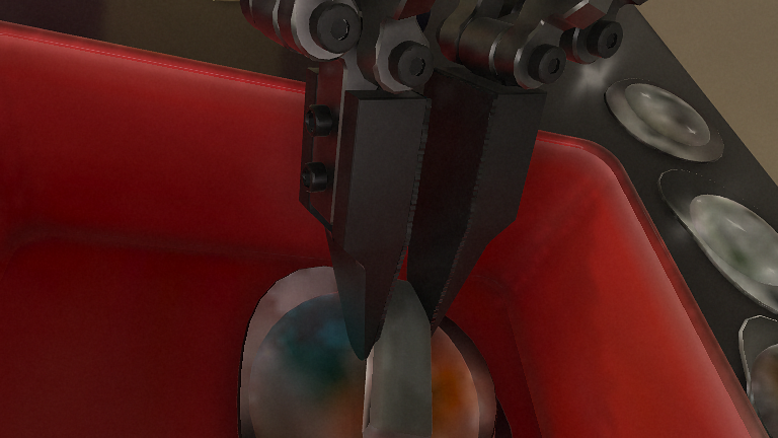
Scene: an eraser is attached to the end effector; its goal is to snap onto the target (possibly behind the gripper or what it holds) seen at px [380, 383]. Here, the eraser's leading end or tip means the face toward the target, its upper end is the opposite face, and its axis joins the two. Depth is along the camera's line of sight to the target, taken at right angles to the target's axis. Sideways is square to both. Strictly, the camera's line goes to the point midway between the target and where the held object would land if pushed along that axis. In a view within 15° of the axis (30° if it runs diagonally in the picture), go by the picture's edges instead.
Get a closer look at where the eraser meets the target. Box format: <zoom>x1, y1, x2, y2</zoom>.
<zoom>190, 138, 490, 438</zoom>
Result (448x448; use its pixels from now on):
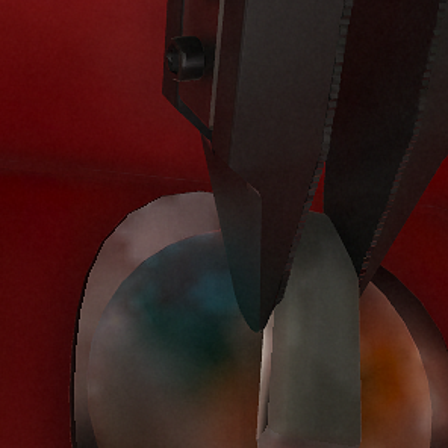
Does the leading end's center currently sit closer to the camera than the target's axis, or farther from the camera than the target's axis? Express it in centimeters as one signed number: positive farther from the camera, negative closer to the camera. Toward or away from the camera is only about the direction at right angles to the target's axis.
-0.02
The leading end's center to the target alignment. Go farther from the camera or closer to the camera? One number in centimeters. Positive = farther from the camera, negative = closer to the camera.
0.02
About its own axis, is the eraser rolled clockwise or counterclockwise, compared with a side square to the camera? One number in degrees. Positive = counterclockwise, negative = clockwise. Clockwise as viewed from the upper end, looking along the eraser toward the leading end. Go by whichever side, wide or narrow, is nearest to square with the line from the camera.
30
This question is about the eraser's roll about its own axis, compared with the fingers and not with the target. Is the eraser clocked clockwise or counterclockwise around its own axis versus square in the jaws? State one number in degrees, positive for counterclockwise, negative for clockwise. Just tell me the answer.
-27
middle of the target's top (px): x=284, y=366
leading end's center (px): x=301, y=341
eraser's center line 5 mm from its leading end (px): x=312, y=326
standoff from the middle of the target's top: 0.88 cm
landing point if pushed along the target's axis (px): x=283, y=368
